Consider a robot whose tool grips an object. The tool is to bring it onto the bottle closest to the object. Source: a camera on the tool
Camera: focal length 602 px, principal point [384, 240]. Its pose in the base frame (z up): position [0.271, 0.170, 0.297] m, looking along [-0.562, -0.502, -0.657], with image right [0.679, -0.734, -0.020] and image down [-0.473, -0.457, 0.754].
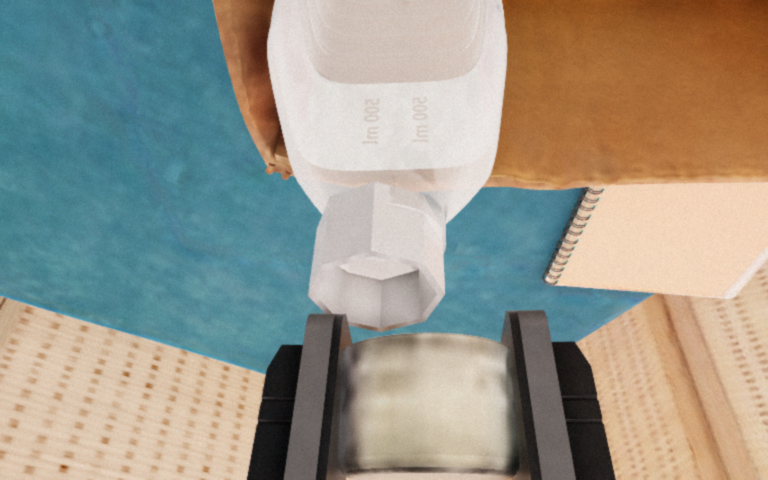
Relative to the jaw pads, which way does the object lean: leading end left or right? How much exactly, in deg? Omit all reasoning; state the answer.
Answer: 0°

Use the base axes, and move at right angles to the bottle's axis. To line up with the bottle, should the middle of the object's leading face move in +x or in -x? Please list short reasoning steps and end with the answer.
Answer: Move right ≈ -9.4 mm, along [0.69, -0.72, 0.00]
Move away from the camera ≈ -5.6 mm, along [-0.72, -0.69, 0.00]
x: -9.4 × 0.69 + -5.6 × -0.72 = -2.5 mm
So: -x

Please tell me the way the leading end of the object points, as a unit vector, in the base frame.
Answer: [0.19, 0.19, -0.96]

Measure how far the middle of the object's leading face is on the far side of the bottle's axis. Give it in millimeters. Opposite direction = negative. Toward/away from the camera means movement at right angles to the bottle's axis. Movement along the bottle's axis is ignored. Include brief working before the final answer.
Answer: Leading end at [425, 356], bottle at [376, 294]
Gap along the axis ≈ 10.2 mm
Pushed straight on, it lands at [424, 311]
Its miss has a component of 16.5 px away from the camera
Scale that way ≈ 2.95 px/mm
Offset = 16.5 / 2.95 = 5.6 mm
So: 5.6

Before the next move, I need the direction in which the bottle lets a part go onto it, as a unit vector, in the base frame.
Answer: [0.00, 0.00, -1.00]

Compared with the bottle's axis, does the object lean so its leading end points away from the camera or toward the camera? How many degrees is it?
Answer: 16° toward

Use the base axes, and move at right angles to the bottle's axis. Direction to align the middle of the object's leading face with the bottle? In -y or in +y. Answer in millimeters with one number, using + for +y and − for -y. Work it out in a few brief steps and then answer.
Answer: Move right ≈ -9.4 mm, along [0.69, -0.72, 0.00]
Move away from the camera ≈ -5.6 mm, along [-0.72, -0.69, 0.00]
y: -9.4 × -0.72 + -5.6 × -0.69 = 10.6 mm
So: 10.6

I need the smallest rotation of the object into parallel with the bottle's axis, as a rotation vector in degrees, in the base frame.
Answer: [-11, 11, 0]

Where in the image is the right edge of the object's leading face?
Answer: [511, 356]

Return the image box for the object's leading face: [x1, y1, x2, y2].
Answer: [339, 332, 513, 375]

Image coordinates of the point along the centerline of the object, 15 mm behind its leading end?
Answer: [427, 440]

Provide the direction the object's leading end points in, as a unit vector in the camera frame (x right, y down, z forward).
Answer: [0.01, -0.90, 0.43]

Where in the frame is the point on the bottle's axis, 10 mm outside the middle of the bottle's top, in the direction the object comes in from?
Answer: [374, 339]

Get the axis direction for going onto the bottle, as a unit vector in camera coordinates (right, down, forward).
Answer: [0.02, -0.75, 0.66]

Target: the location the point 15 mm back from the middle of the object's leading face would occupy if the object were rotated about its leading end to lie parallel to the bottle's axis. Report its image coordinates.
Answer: [427, 433]
